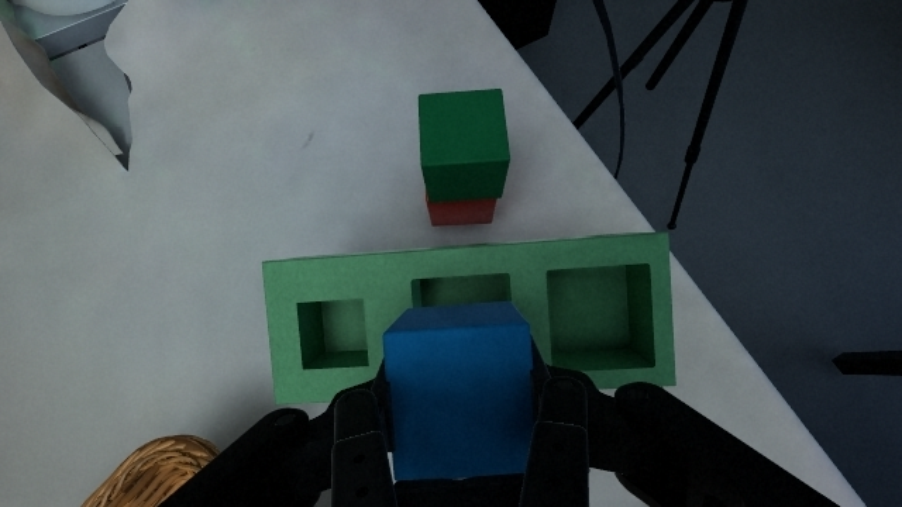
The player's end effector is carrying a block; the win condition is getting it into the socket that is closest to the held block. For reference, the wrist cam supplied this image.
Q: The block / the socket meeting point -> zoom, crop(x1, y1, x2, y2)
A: crop(330, 230, 570, 470)
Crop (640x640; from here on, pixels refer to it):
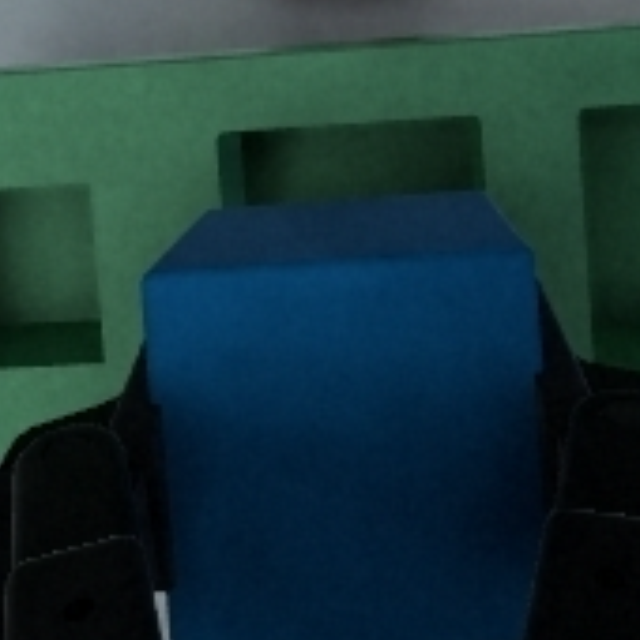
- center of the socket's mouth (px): [356, 258]
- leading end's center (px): [355, 342]
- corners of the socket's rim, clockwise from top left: [215, 132], [480, 114], [499, 385], [236, 398]
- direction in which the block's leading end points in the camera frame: [0.04, -0.02, 1.00]
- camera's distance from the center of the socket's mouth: 18.9 cm

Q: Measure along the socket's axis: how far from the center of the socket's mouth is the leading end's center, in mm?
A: Hard to tell from nearly end-on: probably 8 to 28 mm. A side view would settle it.
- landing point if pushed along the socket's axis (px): [357, 314]

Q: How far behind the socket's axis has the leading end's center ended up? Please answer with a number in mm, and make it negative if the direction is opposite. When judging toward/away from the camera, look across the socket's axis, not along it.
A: 10.7

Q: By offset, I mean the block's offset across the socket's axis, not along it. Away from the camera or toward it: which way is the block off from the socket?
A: away

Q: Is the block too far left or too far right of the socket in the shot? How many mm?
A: Right, 1.3 mm

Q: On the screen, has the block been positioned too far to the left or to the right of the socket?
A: It has been positioned too far to the right.

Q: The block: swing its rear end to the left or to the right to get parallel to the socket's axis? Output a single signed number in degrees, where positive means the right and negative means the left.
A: -1

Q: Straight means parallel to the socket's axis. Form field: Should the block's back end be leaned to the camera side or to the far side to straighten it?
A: The back end should be leaned 2° to the far side.

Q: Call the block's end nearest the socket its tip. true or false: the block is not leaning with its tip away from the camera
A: false
